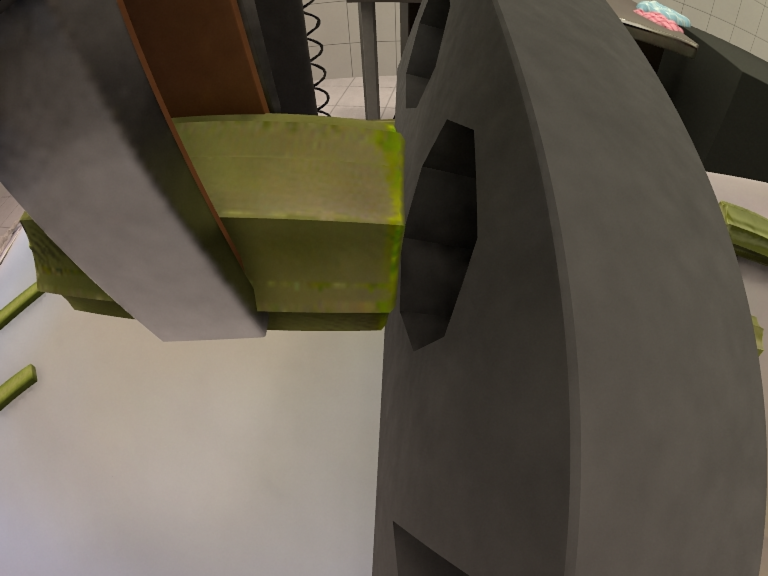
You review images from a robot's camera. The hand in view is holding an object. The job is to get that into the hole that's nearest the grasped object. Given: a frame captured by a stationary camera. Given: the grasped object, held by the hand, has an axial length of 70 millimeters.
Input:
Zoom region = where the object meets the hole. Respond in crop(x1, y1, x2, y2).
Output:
crop(110, 40, 520, 450)
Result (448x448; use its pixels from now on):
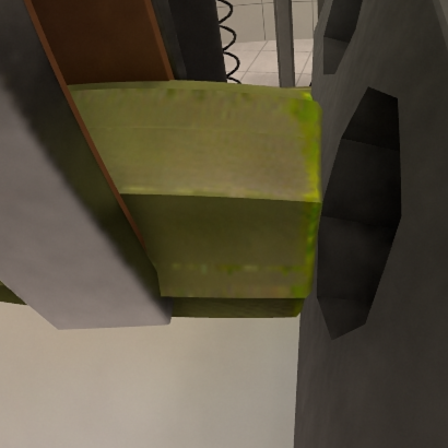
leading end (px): [308, 202]
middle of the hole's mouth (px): [349, 210]
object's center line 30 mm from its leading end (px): [138, 195]
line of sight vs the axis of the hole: 72.9°
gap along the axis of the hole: 7.7 mm
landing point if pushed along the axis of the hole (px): [349, 210]
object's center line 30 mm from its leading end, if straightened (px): [136, 177]
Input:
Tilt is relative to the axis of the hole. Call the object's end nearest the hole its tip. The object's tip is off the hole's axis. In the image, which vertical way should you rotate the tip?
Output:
Down
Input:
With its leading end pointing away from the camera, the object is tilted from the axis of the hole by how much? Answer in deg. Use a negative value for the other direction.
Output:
-5.1
